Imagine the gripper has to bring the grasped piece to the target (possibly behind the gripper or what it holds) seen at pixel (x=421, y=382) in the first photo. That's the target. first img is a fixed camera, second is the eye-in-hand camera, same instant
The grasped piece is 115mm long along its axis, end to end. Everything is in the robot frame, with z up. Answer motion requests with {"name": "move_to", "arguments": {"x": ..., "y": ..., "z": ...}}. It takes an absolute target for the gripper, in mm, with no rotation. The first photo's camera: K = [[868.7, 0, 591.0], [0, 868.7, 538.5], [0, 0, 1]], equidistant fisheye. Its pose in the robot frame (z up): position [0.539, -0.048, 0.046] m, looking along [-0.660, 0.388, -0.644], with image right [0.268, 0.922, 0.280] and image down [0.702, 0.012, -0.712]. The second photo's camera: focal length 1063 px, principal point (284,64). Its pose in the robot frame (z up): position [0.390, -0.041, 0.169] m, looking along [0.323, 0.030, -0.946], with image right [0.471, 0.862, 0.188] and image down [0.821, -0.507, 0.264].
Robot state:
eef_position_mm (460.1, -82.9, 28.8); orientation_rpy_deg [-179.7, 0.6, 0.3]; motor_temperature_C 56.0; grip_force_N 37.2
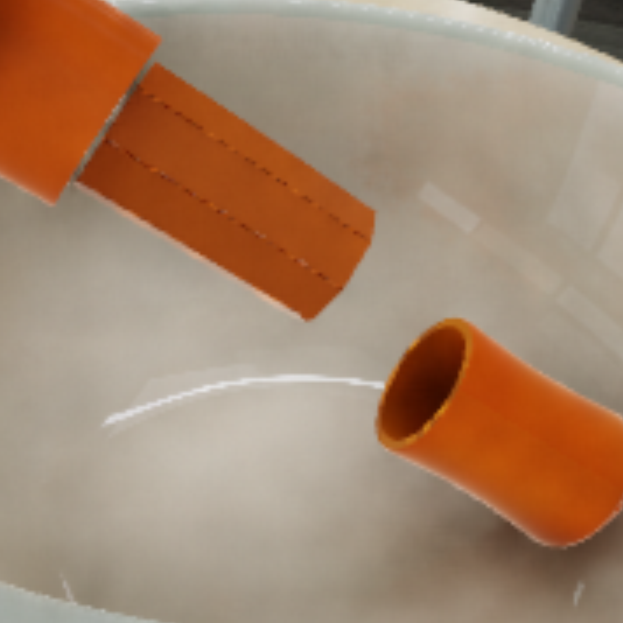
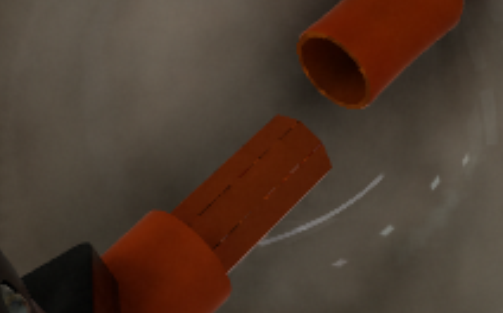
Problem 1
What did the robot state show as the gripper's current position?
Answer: (460.1, -82.9, 28.8)

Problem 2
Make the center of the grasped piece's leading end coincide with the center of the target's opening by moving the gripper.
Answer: {"name": "move_to", "arguments": {"x": 457.3, "y": -70.9, "z": 13.4}}
